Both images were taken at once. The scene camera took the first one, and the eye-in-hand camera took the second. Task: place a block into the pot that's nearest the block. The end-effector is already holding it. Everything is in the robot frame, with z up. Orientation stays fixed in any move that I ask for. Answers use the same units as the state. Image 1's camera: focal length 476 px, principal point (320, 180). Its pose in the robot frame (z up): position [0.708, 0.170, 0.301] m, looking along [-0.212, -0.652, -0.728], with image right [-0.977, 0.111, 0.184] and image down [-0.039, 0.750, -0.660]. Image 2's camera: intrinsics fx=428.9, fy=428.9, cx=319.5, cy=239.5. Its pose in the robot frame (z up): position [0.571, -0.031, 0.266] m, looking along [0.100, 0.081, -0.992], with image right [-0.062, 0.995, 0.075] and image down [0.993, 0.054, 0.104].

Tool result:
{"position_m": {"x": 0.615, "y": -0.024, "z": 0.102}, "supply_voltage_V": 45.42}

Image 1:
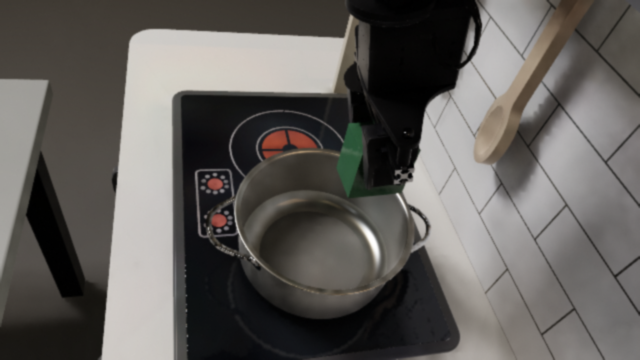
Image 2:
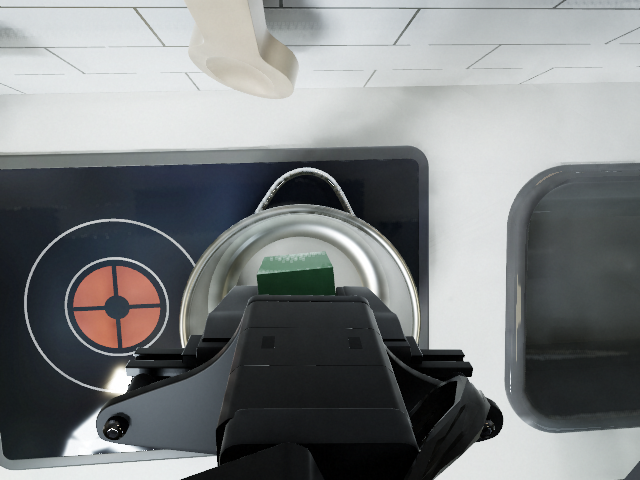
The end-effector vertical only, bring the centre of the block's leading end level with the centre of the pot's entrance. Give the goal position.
{"x": 0.615, "y": -0.024, "z": 0.073}

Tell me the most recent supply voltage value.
45.42 V

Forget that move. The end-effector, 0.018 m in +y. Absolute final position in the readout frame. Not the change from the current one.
{"x": 0.615, "y": -0.006, "z": 0.102}
